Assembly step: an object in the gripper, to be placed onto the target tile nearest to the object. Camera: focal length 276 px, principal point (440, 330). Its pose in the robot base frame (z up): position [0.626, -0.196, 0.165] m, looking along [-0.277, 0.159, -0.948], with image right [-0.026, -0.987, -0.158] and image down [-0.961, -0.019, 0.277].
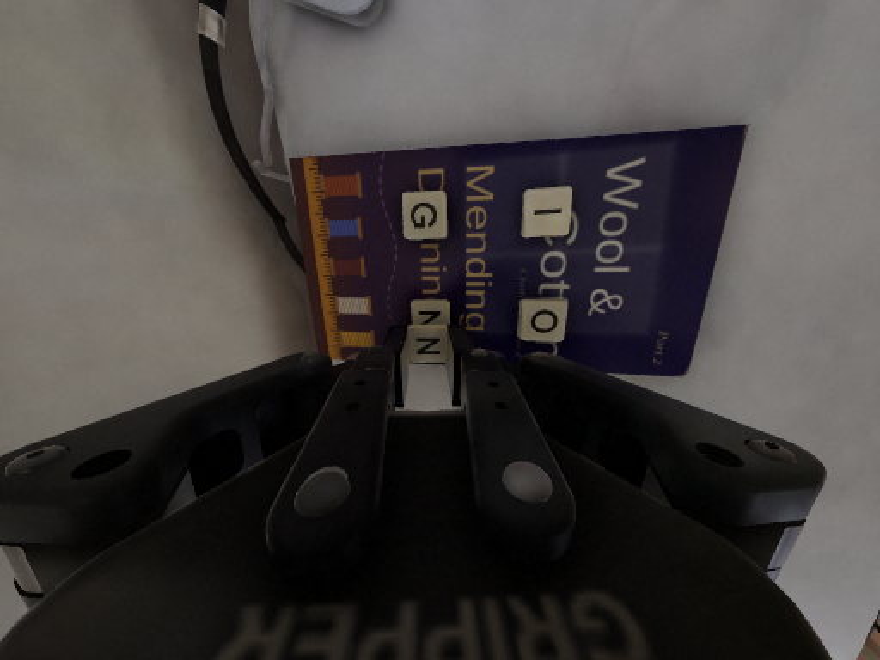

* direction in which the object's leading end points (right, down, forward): [-0.05, -0.45, 0.89]
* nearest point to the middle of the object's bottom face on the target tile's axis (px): (427, 322)
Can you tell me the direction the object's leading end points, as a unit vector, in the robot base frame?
[0.18, 0.20, -0.96]
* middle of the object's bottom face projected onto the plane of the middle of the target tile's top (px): (430, 338)
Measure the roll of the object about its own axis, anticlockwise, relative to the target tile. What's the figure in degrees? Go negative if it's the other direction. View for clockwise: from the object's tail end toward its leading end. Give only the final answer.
-3
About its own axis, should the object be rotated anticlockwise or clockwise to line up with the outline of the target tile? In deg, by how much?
3 deg anticlockwise
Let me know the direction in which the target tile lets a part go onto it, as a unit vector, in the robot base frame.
[0.00, 0.00, -1.00]
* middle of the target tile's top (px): (429, 320)
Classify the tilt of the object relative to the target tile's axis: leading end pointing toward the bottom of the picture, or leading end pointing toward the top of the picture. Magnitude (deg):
Can't tell exactly from this view: probably between 29 deg up and 5 deg down. A closer look or another angle would help.
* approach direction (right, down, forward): [0.16, -0.28, 0.95]
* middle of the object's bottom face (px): (428, 341)
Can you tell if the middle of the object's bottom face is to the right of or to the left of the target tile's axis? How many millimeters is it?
0 mm
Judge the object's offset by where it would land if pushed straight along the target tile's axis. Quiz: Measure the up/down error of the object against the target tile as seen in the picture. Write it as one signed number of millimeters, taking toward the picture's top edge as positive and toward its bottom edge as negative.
-10 mm
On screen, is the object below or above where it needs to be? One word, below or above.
below
